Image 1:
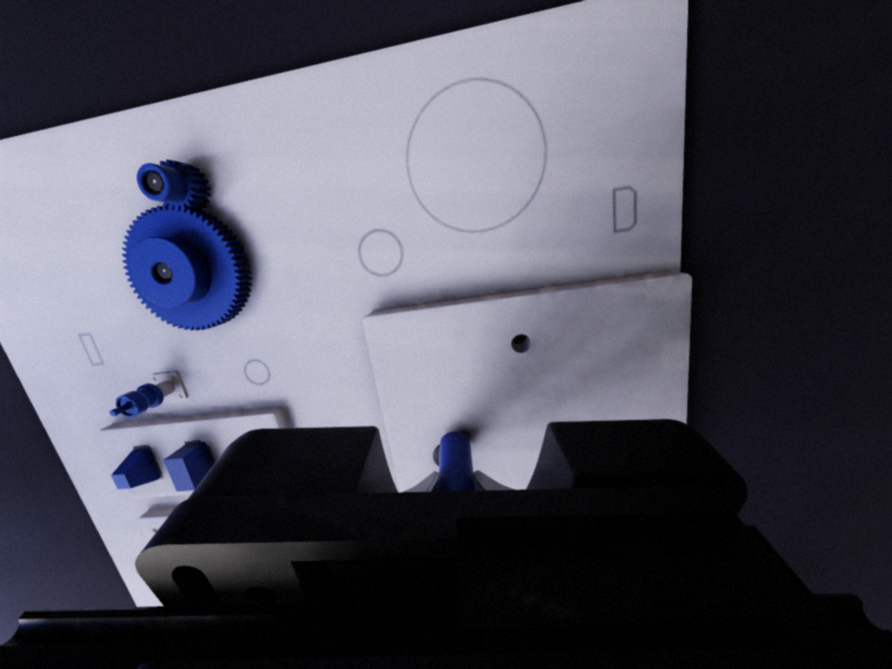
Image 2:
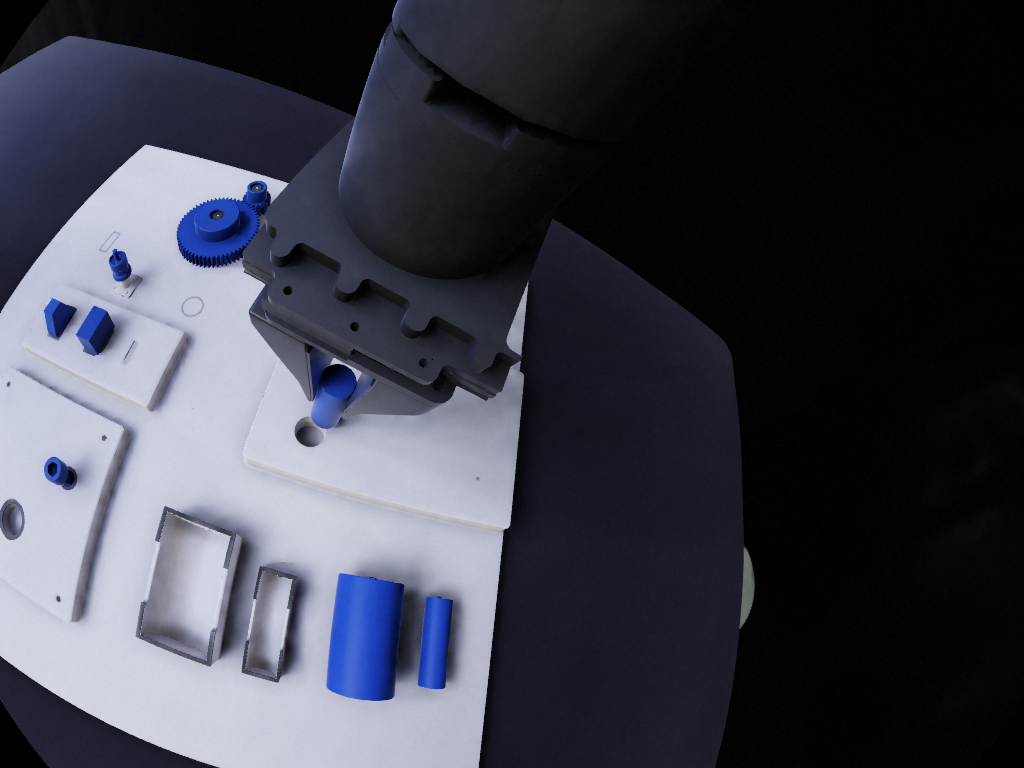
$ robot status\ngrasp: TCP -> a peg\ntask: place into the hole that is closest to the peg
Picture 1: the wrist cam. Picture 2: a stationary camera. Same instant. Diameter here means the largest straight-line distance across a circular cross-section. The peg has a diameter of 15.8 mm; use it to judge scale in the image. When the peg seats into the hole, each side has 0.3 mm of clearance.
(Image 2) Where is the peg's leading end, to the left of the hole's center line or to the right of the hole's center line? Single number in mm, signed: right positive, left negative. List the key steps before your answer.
Leading end at [325, 414], hole at [310, 431]
Gap along the axis ≈ 4.0 mm
Pushed straight in, it lands at [324, 417]
Its miss has a component of 13.3 px right
Scale that way ≈ 1.85 px/mm
Offset = 13.3 / 1.85 = 7.2 mm
Final answer: +7.2

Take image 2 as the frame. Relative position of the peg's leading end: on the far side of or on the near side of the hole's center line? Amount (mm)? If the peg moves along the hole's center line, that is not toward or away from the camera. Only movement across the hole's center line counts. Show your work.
Image 2: leading end at [325, 414], hole at [310, 431]
Image 1: leading end at [454, 443], hole at [448, 456]
Let g be the gap along the axis, d the offset away from image 2's camera, and s the offset to the right in image 2
s ≈ 7.2 mm
In image 2 it looks 9.4 mm out along the axis: 0.34 g + 0.94 d - 0.04 s = 9.4
In image 1 it looks -6.7 mm out along the axis: 0.59 g - 0.72 d - 0.37 s = -6.7
Solving: g = 4.0 mm, d = 8.9 mm
Final answer: Far side, 8.9 mm

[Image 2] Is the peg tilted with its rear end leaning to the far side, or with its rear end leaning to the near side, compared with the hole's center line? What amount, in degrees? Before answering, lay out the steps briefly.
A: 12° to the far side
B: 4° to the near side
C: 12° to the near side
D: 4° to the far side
If it were straight, the peg would be seen about 22° from end-on
It's seen about 18° from end-on
Its rear end leans 22 - 18 = 4° to the near side, so its leading end points to the far side
Final answer: B
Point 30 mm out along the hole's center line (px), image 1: [442, 497]
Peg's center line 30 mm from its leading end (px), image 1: [456, 487]
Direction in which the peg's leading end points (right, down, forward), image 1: [0.00, -0.33, 0.94]
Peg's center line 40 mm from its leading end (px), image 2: [335, 388]
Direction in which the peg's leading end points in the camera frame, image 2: [-0.51, 0.35, 0.78]
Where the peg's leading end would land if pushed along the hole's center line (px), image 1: [455, 439]

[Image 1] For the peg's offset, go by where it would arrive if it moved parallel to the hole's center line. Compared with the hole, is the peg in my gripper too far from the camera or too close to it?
It's too close to the camera.
